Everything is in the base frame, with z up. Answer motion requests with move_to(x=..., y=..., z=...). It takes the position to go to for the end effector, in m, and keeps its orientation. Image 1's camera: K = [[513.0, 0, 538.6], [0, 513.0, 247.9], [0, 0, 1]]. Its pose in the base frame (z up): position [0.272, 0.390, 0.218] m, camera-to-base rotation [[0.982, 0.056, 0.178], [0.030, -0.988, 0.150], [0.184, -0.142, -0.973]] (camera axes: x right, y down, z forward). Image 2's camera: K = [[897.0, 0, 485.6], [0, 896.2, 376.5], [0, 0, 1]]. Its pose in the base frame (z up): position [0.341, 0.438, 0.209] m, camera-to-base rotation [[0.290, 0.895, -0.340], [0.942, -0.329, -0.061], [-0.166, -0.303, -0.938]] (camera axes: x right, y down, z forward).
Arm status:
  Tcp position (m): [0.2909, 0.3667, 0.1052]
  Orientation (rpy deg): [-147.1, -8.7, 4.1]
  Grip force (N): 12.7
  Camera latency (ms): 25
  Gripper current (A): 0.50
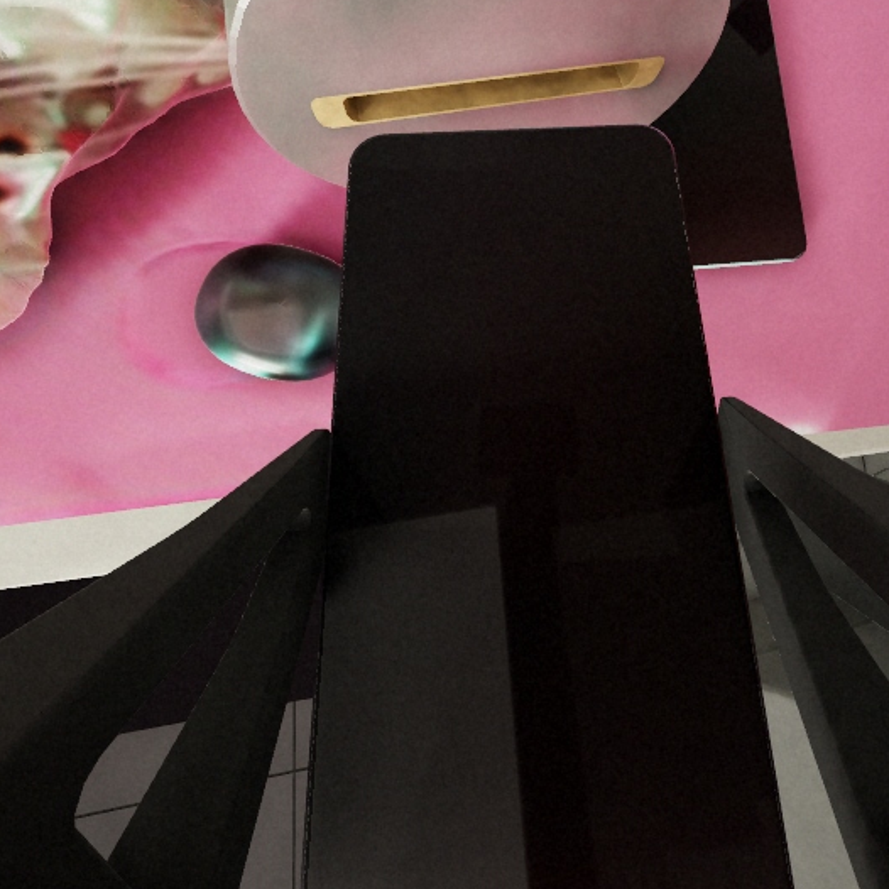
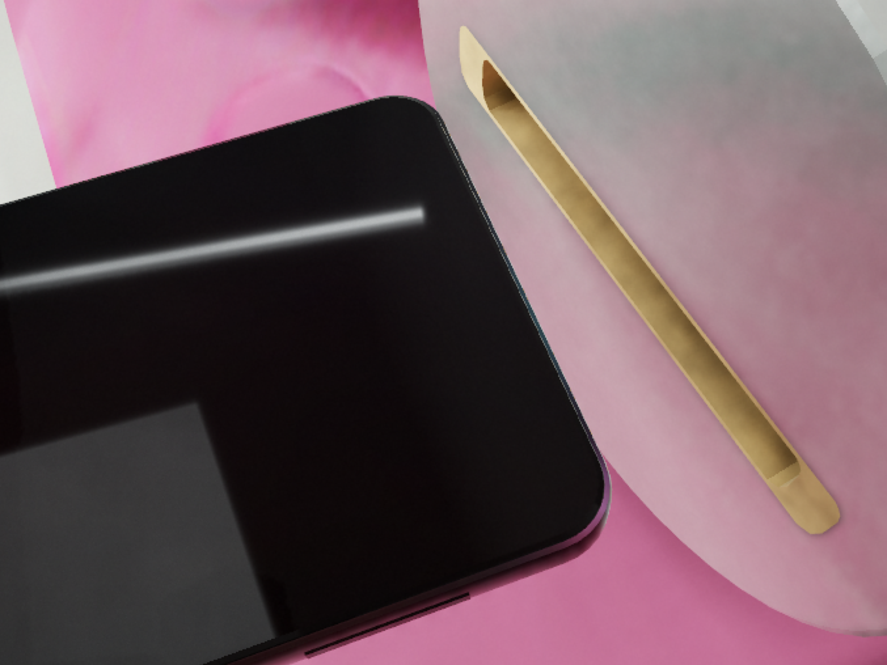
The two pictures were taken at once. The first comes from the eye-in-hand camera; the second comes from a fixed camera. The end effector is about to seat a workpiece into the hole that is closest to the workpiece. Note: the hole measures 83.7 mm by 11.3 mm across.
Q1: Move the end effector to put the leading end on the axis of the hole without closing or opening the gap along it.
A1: move_to(x=0.2924, y=0.3655, z=0.0983)
